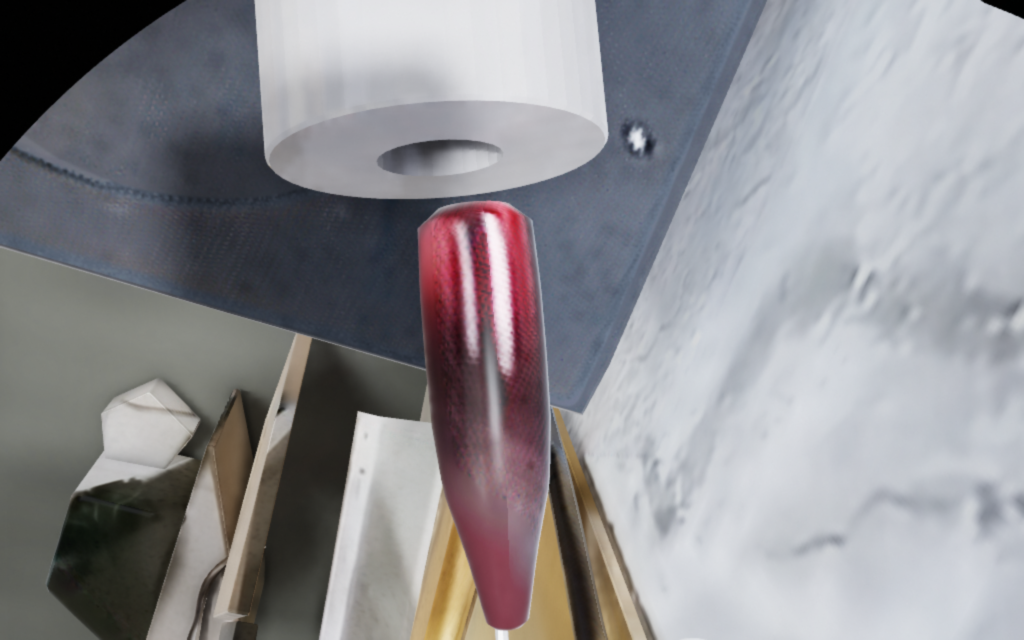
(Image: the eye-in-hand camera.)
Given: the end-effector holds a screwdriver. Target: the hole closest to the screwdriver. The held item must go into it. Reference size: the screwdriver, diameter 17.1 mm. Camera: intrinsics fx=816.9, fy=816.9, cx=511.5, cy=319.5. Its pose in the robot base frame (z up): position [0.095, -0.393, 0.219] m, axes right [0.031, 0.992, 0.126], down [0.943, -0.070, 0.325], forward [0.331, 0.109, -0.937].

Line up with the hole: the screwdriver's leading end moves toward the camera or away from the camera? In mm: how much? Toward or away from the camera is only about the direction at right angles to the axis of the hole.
5 mm away

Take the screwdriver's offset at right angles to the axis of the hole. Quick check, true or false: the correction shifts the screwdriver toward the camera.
False

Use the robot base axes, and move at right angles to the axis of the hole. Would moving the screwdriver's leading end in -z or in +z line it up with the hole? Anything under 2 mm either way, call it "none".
-z

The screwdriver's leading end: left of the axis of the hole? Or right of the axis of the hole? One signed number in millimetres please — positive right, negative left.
4

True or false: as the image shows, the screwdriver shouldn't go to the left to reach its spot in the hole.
False

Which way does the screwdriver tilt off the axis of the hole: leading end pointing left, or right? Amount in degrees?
0°

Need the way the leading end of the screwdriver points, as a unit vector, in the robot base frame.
[-0.93, 0.00, -0.38]

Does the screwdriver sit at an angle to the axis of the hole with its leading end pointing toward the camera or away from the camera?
toward

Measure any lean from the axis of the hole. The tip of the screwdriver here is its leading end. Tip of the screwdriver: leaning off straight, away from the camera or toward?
Toward

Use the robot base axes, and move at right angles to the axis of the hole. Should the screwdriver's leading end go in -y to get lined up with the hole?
yes

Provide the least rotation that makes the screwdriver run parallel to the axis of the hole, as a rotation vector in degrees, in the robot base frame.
[0, -2, 0]
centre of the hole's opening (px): (440,159)
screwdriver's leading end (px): (473,208)
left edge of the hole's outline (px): (376,163)
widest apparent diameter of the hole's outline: 127 px
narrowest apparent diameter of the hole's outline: 36 px
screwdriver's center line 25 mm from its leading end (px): (487,383)
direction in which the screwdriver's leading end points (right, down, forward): [-0.08, -1.00, 0.05]
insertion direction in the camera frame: [-0.09, -0.99, 0.08]
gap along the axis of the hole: 9 mm
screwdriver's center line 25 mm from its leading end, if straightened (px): (489,383)
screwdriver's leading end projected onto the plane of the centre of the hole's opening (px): (468,146)
